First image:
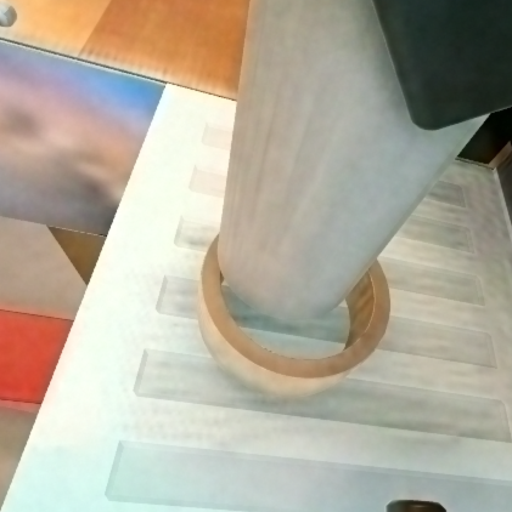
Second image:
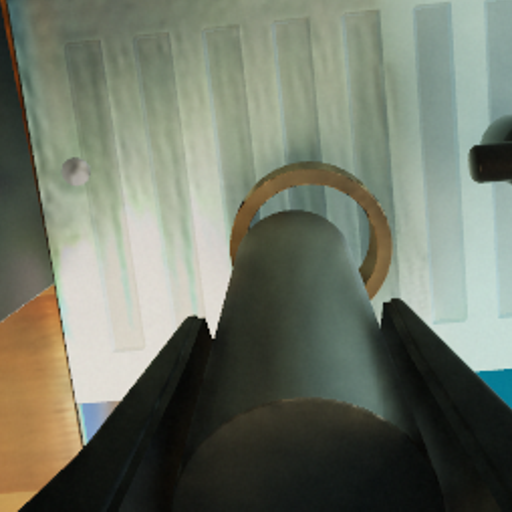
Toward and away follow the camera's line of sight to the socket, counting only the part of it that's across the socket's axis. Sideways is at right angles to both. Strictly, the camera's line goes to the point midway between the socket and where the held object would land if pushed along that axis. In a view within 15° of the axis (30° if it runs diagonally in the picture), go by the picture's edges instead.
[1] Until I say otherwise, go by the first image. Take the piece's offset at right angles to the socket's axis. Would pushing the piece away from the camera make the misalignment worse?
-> Yes
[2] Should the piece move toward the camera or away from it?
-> toward
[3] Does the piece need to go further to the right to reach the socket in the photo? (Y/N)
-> Y
